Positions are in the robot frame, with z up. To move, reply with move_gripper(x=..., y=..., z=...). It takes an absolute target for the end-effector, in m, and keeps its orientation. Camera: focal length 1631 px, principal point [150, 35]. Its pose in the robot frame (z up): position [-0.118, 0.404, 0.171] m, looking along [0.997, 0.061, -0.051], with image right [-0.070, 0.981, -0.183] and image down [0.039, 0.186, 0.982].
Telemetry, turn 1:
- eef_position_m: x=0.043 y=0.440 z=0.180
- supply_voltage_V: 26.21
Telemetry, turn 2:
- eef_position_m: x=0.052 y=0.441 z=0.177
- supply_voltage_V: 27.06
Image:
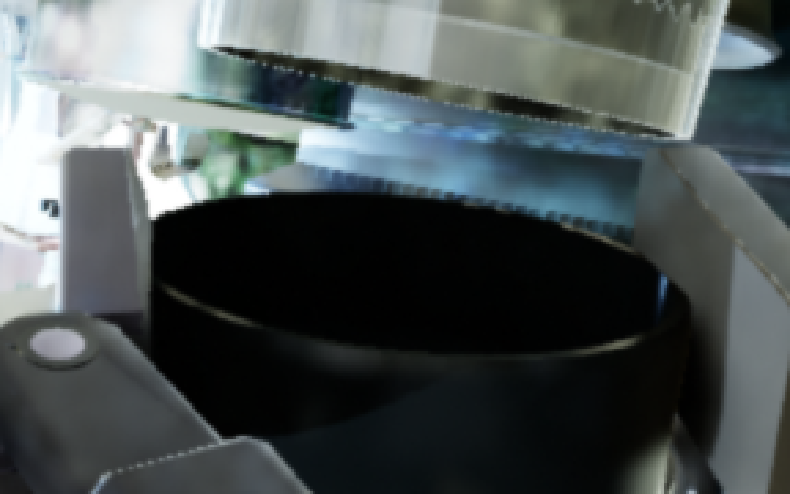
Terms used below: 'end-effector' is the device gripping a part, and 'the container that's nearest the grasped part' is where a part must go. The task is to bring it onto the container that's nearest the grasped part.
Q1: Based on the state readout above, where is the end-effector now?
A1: x=0.052 y=0.441 z=0.177

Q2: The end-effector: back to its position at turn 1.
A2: move_gripper(x=0.043, y=0.440, z=0.180)

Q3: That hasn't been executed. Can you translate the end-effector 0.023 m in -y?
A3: move_gripper(x=0.052, y=0.418, z=0.177)
